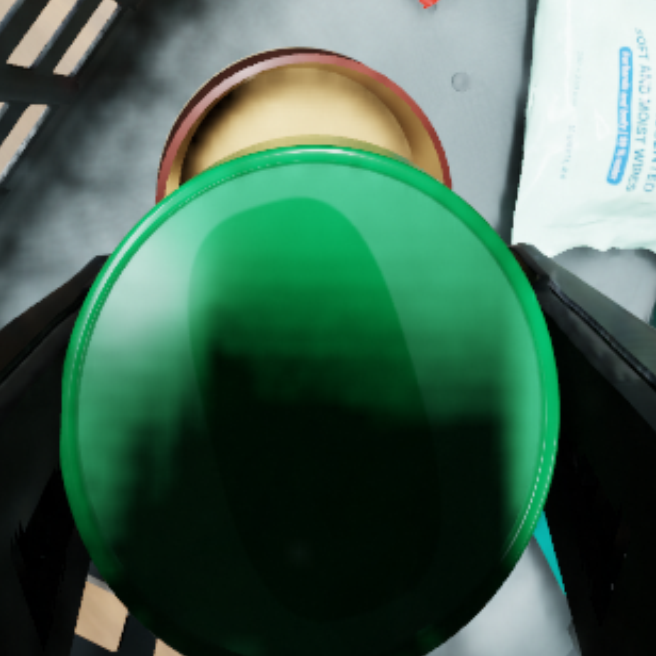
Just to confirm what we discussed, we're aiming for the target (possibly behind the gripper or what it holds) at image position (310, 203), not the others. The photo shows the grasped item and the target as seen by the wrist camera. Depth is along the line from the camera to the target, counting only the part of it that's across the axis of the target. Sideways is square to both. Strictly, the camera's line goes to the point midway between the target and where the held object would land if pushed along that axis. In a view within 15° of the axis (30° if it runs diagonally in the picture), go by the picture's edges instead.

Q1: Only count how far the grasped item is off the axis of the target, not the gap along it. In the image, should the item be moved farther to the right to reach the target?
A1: Yes
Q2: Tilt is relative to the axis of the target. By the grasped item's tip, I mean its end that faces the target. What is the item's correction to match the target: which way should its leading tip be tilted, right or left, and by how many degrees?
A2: Left, 6.2 degrees
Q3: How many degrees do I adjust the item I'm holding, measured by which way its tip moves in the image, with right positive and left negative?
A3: -6.2°
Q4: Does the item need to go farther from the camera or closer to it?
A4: Closer to the camera, by 18 mm.
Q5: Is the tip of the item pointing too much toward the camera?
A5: No
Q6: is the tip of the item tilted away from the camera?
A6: yes
